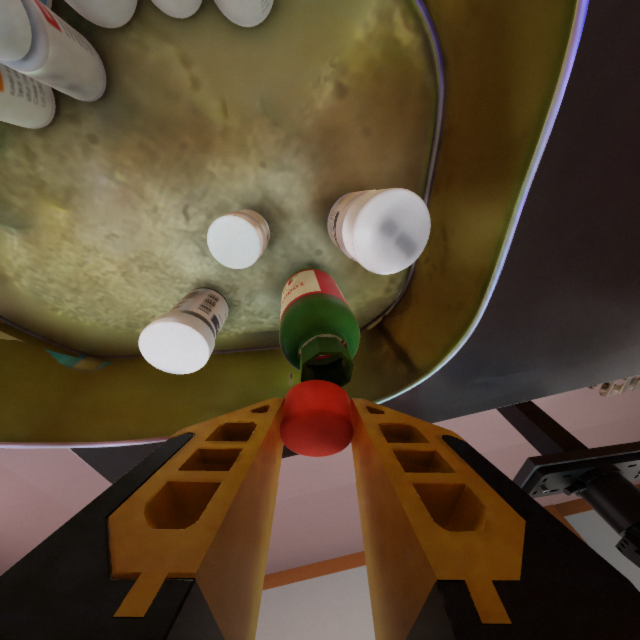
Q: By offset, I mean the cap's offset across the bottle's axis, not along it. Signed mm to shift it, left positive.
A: -6 mm
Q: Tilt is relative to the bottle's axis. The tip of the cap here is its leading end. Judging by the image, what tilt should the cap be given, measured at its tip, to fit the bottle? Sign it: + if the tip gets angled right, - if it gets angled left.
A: -7°
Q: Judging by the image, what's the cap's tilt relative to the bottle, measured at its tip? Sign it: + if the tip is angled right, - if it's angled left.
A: 7°
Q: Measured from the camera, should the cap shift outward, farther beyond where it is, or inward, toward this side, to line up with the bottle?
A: Inward
